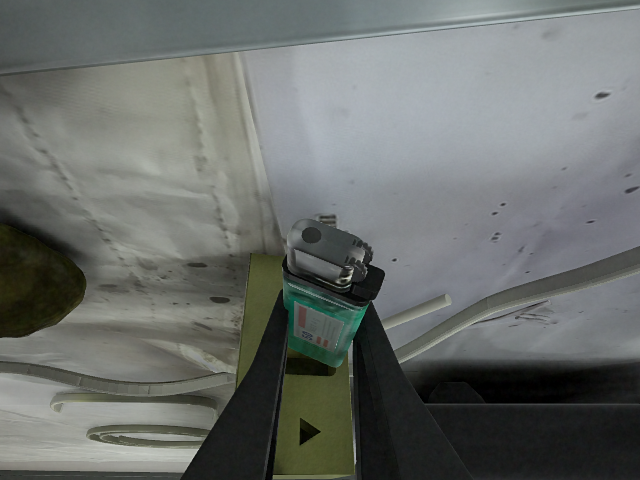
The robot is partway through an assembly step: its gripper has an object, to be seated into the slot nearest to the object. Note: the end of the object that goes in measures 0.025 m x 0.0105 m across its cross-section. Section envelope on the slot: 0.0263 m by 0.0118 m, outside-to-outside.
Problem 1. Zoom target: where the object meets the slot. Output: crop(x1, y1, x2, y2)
crop(210, 200, 440, 430)
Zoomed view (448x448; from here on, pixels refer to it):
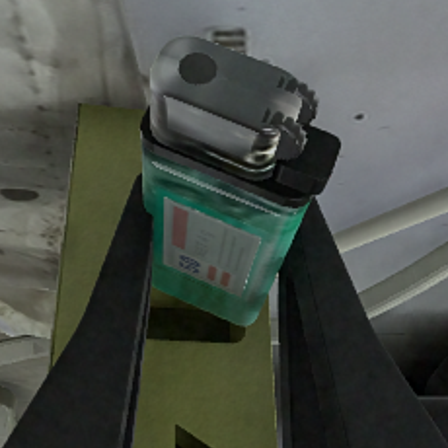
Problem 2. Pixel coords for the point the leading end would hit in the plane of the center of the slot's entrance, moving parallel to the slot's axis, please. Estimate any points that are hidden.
[191, 306]
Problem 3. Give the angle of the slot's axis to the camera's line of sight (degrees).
20
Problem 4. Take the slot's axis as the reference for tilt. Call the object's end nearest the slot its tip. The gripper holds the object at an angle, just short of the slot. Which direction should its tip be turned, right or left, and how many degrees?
Left, 9 degrees
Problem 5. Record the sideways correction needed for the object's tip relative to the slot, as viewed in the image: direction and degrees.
Left, 9°
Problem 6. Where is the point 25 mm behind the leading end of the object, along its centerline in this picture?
[213, 243]
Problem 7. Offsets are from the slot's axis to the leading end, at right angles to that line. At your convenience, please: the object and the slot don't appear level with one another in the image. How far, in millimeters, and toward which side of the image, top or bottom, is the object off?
Toward the top, 2 mm
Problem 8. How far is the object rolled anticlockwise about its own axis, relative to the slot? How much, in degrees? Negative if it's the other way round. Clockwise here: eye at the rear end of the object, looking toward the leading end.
-23
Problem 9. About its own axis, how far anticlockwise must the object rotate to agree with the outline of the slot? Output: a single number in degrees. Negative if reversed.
23
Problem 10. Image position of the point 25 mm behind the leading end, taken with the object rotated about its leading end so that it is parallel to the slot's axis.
[234, 240]
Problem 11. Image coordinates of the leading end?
[205, 284]
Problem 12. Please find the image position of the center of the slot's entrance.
[189, 314]
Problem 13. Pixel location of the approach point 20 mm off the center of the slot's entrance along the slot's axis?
[208, 285]
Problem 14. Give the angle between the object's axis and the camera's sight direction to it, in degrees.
17
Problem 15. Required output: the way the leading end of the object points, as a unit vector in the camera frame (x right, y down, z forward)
[-0.07, 0.54, 0.84]
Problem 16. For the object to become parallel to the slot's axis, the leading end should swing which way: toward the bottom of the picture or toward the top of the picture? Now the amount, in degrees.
2° down
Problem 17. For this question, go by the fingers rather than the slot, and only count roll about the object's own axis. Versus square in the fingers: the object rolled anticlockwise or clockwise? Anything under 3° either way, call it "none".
Clockwise
